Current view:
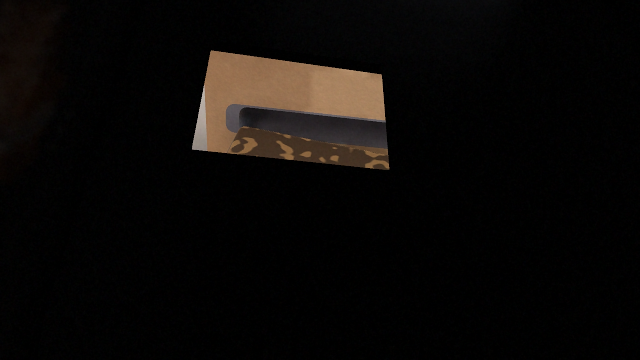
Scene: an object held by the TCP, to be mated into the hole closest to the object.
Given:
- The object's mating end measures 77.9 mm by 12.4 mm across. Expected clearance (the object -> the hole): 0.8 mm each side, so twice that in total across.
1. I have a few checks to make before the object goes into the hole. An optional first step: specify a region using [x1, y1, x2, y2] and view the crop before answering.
[170, 0, 490, 320]
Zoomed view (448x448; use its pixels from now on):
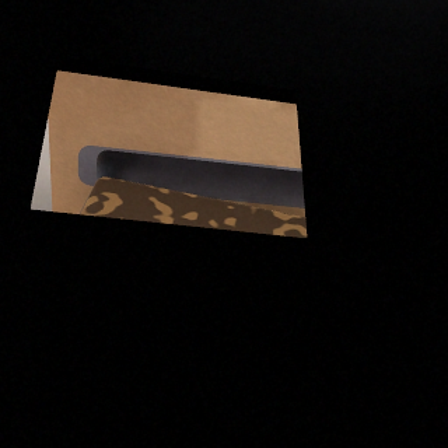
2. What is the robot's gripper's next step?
Swing the object's rear end 9 degrees right, pivoting on its leading end. Shift the object 2.0 mm toward the camera. Then push it straight in.
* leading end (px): (215, 209)
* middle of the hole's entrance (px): (214, 179)
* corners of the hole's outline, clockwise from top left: (96, 148), (333, 174), (322, 207), (96, 184)
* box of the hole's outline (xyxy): [96, 148, 333, 207]
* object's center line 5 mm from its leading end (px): (213, 219)
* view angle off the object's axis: 37 degrees
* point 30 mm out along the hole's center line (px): (216, 234)
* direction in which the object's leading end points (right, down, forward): [0.15, -0.65, 0.75]
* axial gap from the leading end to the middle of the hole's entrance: 14.6 mm
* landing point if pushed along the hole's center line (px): (214, 184)
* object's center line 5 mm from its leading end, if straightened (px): (215, 219)
